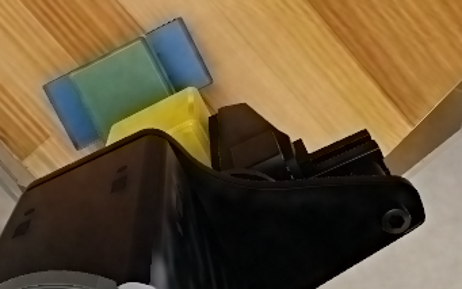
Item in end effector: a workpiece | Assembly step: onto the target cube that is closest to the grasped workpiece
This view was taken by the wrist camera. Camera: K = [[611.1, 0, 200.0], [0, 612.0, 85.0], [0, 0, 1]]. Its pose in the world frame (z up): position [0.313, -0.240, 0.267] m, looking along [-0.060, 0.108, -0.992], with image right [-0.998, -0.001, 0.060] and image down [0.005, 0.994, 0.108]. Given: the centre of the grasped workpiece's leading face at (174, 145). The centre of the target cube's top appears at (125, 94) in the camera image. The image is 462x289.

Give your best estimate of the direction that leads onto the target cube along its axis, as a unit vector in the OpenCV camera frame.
[-0.06, -0.11, 0.99]
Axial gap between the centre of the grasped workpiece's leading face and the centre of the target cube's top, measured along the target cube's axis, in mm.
Can't tell exactly when looking along the axis: roughly 7 to 29 mm. A look from the side would settle it.
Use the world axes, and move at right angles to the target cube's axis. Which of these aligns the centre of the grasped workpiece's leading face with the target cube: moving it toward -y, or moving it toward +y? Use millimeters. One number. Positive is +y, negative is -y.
-13.6
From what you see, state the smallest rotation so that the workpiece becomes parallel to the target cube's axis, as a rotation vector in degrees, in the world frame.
[12, -2, 0]
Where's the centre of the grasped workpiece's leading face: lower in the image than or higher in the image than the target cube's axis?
Lower
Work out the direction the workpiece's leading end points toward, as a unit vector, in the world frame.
[-0.03, -0.21, -0.98]
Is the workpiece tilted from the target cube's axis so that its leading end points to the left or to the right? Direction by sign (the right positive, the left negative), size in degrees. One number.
2
